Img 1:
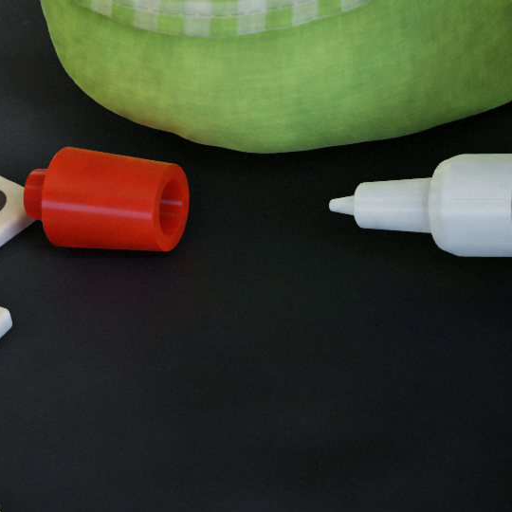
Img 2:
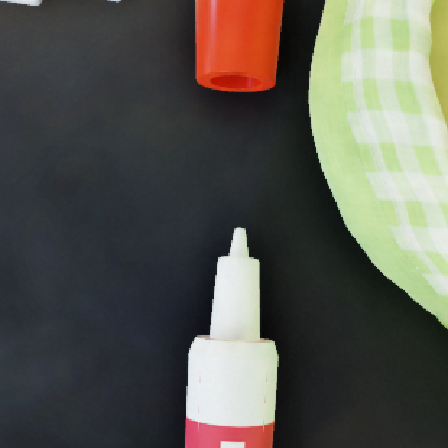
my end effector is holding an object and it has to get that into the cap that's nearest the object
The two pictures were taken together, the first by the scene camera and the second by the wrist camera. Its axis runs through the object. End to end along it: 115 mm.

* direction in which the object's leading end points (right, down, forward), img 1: [-0.86, -0.02, 0.51]
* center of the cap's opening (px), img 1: [171, 207]
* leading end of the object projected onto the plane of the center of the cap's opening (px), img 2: [247, 79]
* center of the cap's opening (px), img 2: [235, 82]
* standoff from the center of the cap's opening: 31 mm

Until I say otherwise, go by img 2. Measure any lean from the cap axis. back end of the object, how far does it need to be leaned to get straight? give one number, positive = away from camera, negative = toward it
+6.7°

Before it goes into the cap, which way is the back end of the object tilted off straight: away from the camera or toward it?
The back end is tilted 6.7° toward the camera.
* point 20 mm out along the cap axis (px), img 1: [272, 218]
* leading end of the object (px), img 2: [240, 228]
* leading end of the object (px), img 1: [330, 205]

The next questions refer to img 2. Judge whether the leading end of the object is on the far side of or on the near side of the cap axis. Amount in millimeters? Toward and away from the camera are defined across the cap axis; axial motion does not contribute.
near side, 2 mm

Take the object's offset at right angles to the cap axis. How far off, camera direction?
2 mm too close to the camera.
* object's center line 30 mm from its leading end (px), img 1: [487, 205]
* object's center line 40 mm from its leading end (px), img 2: [229, 425]
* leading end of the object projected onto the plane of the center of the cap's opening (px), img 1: [173, 189]
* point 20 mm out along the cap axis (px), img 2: [231, 175]

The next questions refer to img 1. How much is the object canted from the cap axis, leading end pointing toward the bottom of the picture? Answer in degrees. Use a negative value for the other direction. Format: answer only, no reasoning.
5.2

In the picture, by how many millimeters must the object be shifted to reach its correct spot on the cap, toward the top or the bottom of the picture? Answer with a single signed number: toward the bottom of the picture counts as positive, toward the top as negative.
+3 mm

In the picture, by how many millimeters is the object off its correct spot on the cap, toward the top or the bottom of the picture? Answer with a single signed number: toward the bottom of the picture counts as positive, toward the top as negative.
-3 mm
